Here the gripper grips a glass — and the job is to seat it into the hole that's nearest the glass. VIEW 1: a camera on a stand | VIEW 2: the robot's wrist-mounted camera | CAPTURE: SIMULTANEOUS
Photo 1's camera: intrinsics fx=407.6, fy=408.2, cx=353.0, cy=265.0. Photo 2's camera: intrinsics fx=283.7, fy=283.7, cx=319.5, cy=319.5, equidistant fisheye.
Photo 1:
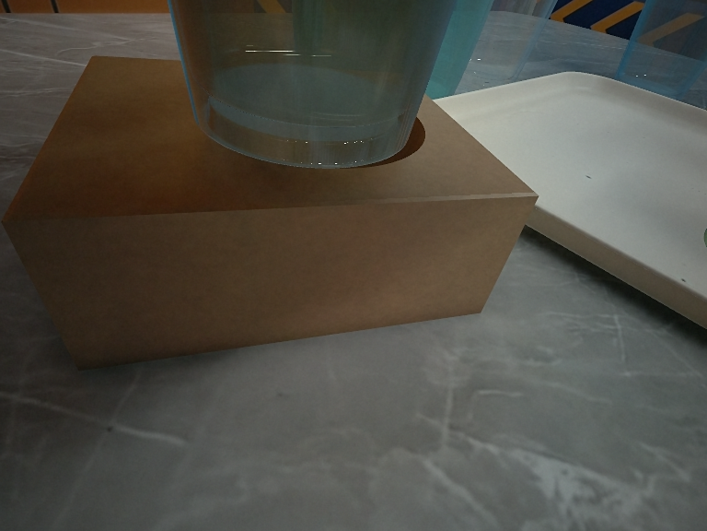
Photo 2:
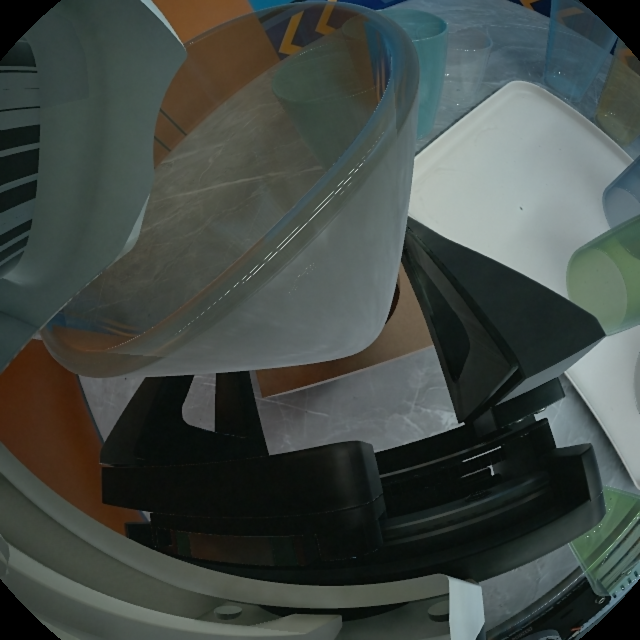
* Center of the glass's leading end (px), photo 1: [305, 121]
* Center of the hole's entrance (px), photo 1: [317, 114]
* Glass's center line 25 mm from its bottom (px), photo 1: [312, 22]
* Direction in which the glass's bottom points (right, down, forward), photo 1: [-0.14, 0.76, 0.63]
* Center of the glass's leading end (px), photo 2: [337, 306]
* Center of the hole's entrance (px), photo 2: [342, 286]
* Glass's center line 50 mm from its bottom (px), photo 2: [311, 278]
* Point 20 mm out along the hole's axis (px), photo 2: [334, 275]
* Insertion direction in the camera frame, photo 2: [0.28, 0.17, 0.95]
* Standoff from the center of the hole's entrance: 2 mm
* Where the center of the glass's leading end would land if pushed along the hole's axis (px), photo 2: [338, 307]
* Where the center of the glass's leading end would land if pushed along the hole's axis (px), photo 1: [304, 129]
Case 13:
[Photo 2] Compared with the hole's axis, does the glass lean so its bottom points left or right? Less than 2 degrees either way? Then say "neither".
neither
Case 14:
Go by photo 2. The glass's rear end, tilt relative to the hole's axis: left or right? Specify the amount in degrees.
Right, 0.4 degrees
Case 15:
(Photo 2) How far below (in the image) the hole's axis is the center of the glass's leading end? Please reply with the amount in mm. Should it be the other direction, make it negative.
13
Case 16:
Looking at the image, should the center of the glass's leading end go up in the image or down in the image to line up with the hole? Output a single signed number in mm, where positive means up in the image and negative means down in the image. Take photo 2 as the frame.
13
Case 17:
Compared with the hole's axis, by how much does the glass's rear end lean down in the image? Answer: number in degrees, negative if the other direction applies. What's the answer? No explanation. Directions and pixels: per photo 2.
-1.4
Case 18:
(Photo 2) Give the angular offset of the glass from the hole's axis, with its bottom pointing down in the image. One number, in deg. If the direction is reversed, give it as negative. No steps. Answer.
1.4
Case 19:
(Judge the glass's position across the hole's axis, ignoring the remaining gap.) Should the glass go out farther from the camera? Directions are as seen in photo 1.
Yes
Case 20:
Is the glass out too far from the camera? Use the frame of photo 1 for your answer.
No
